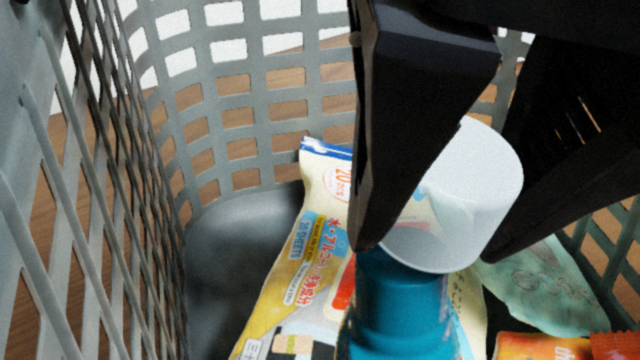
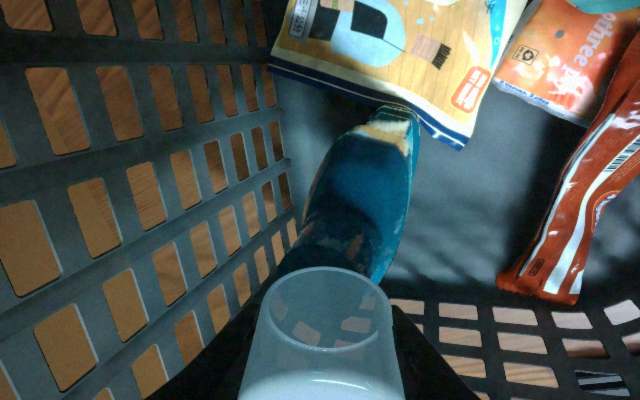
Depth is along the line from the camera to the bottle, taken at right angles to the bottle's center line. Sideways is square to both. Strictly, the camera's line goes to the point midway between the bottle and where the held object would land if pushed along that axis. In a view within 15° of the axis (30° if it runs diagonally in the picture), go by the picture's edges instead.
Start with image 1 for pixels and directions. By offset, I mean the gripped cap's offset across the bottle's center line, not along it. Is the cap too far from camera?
Yes

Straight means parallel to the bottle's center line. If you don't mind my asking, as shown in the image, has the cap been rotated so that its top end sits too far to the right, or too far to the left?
Its top end sits 16° too far to the right.

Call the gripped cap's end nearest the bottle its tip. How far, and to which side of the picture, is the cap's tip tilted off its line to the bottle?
16° to the left

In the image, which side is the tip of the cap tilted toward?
Left

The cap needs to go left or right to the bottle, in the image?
Left

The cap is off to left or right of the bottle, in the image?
Right

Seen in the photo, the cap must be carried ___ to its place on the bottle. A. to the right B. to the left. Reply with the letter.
B

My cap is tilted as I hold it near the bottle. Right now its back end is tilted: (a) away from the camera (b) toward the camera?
b

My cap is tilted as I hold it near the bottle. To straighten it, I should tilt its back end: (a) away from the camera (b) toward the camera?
a
